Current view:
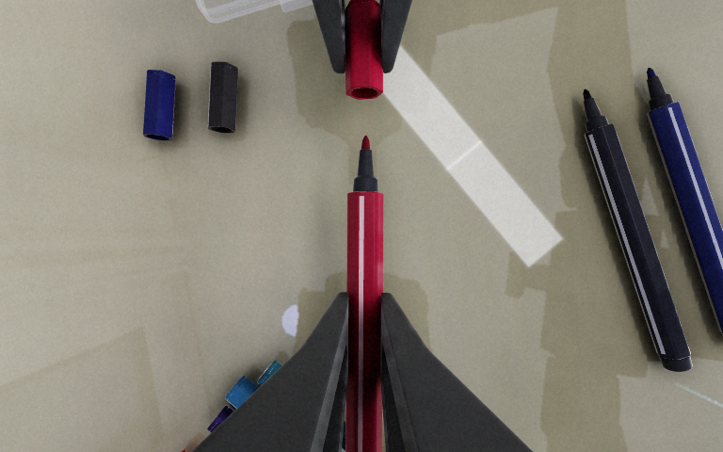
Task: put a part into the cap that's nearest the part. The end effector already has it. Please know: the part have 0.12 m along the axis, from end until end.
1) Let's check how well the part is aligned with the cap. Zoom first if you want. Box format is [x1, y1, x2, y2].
[250, 30, 430, 210]
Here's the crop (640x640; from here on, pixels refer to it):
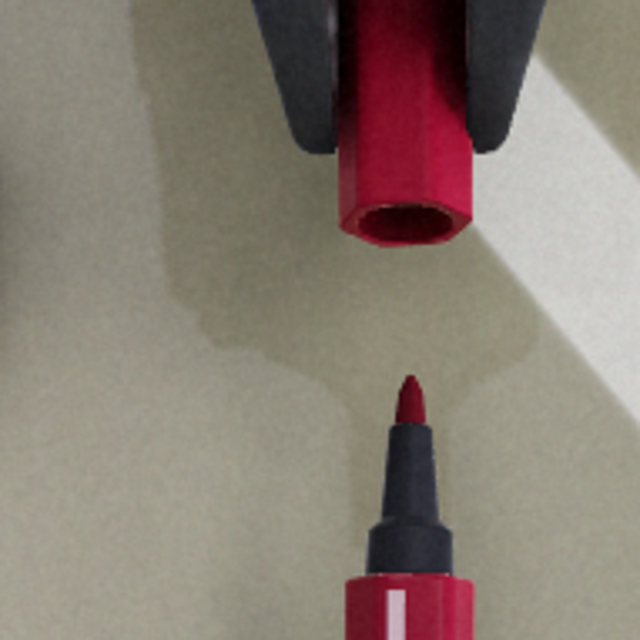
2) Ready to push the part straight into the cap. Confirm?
Yes. It's lined up and straight, so slide it straight in.
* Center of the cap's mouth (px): (405, 225)
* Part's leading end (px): (410, 374)
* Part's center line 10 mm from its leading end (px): (410, 491)
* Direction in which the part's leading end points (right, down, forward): [0.01, -1.00, 0.01]
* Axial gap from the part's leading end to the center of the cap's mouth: 13 mm
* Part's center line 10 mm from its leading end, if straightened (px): (412, 491)
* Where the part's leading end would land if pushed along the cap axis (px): (409, 223)
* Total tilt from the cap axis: 1°
